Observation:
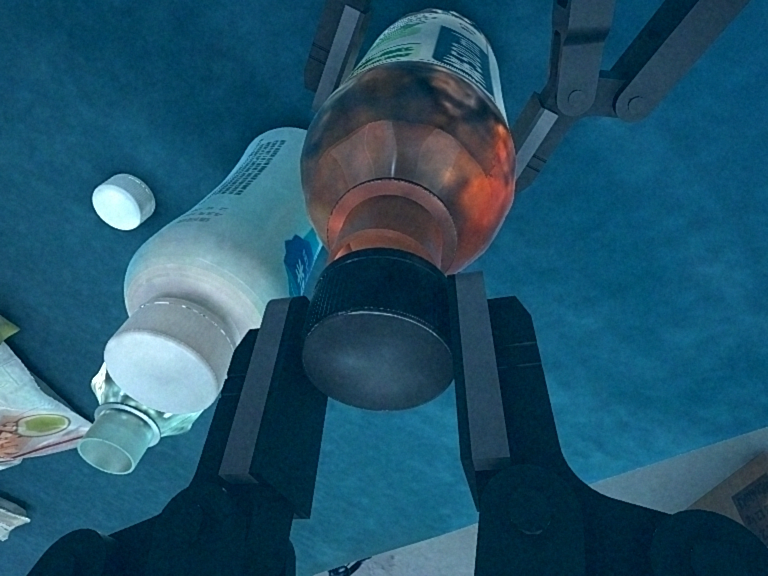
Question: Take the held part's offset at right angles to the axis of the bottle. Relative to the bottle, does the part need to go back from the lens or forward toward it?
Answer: Forward toward the lens, 2 mm.
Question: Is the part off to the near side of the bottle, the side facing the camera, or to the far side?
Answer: far
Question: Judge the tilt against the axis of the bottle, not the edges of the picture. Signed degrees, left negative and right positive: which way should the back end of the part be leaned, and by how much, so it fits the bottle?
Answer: -4.9°
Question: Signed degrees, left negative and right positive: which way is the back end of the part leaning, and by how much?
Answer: +4.9°
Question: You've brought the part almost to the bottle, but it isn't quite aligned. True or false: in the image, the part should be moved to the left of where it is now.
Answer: True
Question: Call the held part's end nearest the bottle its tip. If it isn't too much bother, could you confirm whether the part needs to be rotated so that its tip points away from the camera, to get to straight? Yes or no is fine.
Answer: Yes
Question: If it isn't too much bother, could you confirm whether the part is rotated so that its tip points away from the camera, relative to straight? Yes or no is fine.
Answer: No
